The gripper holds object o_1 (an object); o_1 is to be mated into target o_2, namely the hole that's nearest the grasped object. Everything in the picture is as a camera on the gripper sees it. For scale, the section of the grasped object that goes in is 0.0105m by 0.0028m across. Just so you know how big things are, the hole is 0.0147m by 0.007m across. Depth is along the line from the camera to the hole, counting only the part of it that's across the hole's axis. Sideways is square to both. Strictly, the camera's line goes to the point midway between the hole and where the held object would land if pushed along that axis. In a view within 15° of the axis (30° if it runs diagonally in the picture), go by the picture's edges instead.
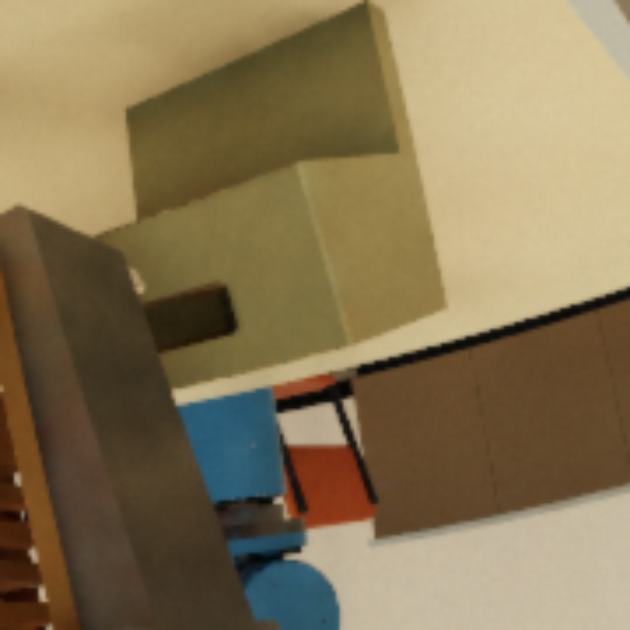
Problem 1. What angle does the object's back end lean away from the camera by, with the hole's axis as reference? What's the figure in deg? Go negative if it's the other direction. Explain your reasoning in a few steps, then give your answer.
Leading end at (132, 286)
10 mm back along its center line: (92, 295)
If it were straight, that would be at (77, 295)
The difference has a component of 13.4 px closer to the camera
At about 6.75 px/mm, that's 13.4 / 6.75 = 2.0 mm
Its back end leans asin(2.0 / 10) = 12° that way, so its leading end points farther from the camera
Answer: -12
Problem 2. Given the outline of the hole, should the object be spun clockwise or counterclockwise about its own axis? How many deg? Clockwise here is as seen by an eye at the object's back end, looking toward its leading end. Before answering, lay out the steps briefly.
Across its leading end, its midline runs from (126, 277) to (138, 296)
Matched to the hole, that would run from (128, 275) to (135, 297)
So it's rolled about 18° counterclockwise
Answer: 18° clockwise
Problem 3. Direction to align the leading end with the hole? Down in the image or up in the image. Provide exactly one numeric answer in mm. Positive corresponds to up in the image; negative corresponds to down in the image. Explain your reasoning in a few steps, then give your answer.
Leading end at (132, 286), hole at (185, 318)
Gap along the axis ≈ 9.1 mm
Pushed straight in, it lands at (176, 279)
Its miss has a component of 40.5 px up in the image
Scale that way ≈ 7.8 px/mm
Offset = 40.5 / 7.8 = 5.2 mm
Answer: -5.2
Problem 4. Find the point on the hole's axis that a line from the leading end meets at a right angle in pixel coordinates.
(140, 328)
